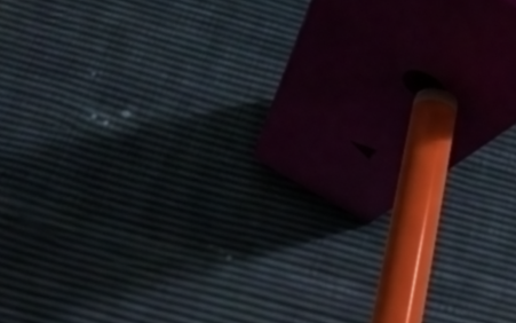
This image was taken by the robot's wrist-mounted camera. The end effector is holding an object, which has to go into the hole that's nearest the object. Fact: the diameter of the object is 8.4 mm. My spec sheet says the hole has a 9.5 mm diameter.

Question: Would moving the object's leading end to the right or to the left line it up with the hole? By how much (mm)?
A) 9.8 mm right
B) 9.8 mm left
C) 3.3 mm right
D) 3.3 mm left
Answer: D
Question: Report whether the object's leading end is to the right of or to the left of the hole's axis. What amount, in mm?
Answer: Right, 3.3 mm
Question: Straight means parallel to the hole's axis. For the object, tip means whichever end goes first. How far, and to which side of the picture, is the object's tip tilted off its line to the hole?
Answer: 15° to the left
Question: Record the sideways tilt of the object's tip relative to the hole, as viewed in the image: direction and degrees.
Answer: Left, 15°
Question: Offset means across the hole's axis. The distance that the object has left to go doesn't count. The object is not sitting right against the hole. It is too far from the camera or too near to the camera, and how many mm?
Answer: Too near to the camera, by 2.4 mm.
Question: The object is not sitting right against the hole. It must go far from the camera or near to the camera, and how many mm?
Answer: Far from the camera, by 2.4 mm.
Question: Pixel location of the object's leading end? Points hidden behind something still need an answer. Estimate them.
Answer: x=436, y=99
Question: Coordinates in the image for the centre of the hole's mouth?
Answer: x=424, y=86
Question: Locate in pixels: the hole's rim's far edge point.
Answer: x=418, y=97
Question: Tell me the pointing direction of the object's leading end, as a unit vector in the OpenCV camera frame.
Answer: [0.18, -0.93, 0.33]
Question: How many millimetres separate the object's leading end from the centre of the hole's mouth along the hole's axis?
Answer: 2.7 mm
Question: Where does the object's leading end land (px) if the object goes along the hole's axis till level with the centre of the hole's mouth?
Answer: x=442, y=88
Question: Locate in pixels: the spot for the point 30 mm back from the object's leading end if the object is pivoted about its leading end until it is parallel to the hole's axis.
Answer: x=367, y=234
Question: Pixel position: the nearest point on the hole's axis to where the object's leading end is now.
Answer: x=418, y=97
